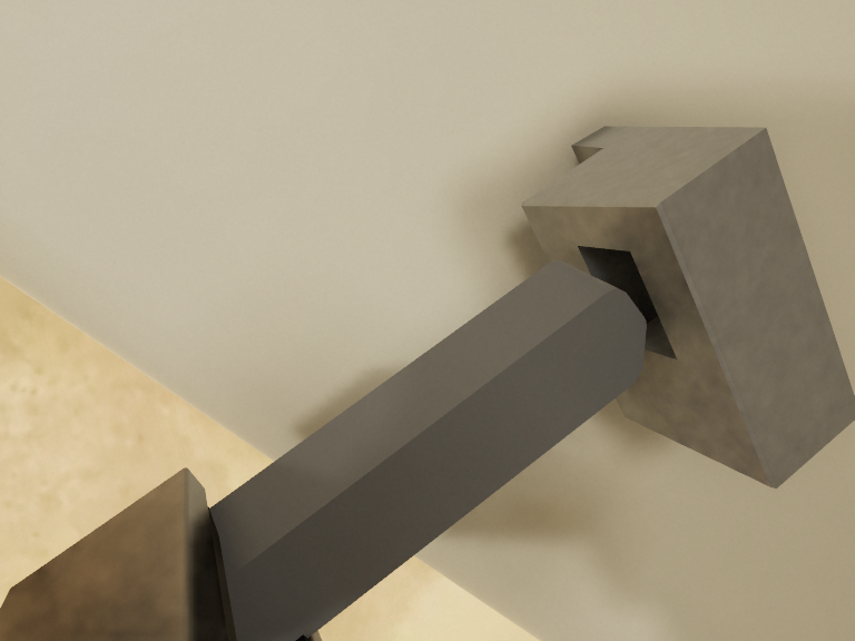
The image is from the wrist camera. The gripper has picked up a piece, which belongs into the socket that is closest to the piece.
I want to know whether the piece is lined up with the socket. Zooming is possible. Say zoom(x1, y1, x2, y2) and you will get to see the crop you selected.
zoom(310, 121, 830, 641)
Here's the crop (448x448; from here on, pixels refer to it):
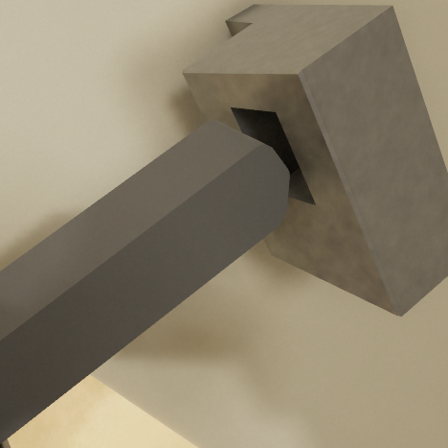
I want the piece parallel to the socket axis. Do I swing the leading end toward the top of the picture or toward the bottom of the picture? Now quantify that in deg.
0 degrees
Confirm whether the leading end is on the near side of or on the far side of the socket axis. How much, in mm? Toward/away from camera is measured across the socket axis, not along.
Near side, 1.8 mm
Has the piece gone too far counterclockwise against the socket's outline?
No
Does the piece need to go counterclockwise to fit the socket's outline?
Yes
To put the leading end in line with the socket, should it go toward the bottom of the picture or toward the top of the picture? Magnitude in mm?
Down, 0.4 mm
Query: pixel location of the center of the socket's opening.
(272, 155)
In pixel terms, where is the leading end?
(263, 158)
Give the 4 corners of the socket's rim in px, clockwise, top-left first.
(230, 107), (275, 112), (316, 205), (269, 190)
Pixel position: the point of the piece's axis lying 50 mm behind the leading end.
(19, 342)
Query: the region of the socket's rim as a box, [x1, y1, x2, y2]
[230, 107, 316, 205]
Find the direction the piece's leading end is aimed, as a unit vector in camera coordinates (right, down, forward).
[0.80, -0.56, 0.22]
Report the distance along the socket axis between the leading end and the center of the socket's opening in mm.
2.6 mm
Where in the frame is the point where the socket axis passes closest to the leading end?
(260, 163)
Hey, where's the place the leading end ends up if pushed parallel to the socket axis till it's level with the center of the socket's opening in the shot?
(274, 150)
